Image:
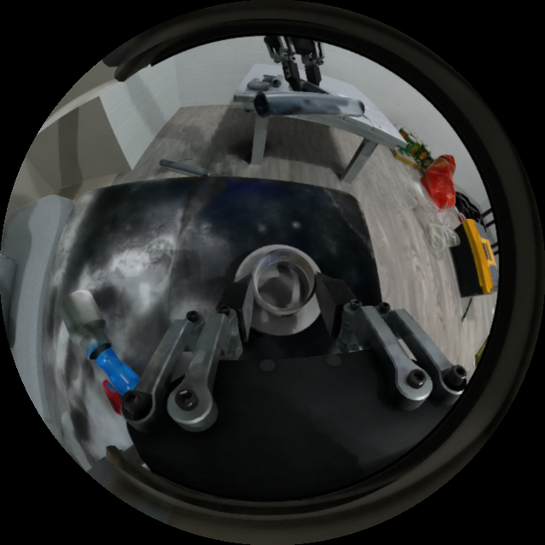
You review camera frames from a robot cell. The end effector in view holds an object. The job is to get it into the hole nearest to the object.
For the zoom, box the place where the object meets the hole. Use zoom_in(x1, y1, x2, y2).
zoom_in(220, 240, 330, 350)
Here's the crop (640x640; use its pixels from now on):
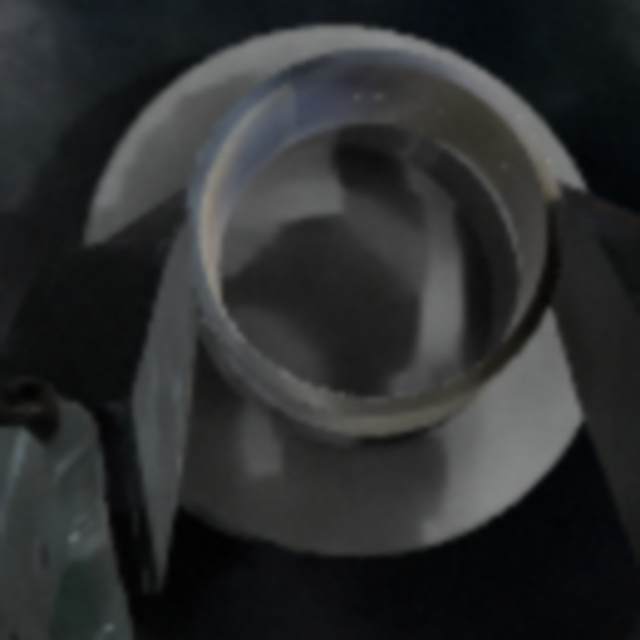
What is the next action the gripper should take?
Tilt the object's top 10° right, pivoting on its bottom. Then guide it straight in.
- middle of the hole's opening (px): [358, 275]
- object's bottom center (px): [369, 266]
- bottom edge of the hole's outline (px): [360, 446]
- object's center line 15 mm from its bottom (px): [373, 233]
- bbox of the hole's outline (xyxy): [188, 115, 519, 446]
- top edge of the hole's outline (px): [356, 115]
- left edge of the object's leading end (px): [201, 268]
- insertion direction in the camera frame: [-0.15, 0.31, 0.94]
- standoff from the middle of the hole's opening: 0.57 cm
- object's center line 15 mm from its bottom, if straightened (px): [395, 235]
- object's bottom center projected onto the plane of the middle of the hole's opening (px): [361, 276]
